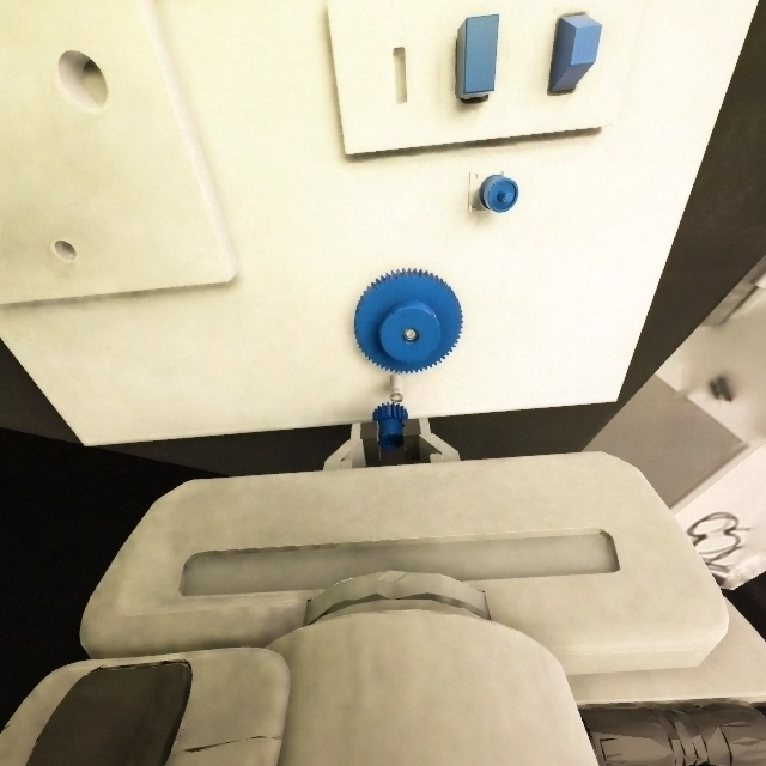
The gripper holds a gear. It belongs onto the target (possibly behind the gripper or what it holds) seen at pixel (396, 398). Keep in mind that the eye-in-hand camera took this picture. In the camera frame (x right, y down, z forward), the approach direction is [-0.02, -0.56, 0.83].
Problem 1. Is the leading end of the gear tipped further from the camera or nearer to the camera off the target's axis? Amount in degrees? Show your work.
If it were straight, the gear would be seen about 39° from end-on
It's seen about 48° from end-on
Its back end leans 48 - 39 = 9° further from the camera, so its leading end points nearer to the camera
=> Nearer, 9°

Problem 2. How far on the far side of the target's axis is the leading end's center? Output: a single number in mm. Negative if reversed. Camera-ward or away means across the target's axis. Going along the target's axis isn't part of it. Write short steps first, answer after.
Leading end at (390, 414), target at (396, 398)
Gap along the axis ≈ 3.8 mm
Pushed straight on, it lands at (389, 410)
Its miss has a component of 11.7 px further from the camera
Scale that way ≈ 1.29 px/mm
Offset = 11.7 / 1.29 = 9.1 mm
=> +9.1
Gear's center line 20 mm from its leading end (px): (391, 440)
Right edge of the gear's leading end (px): (407, 413)
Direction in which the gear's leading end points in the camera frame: [-0.03, -0.68, 0.73]
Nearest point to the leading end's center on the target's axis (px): (397, 402)
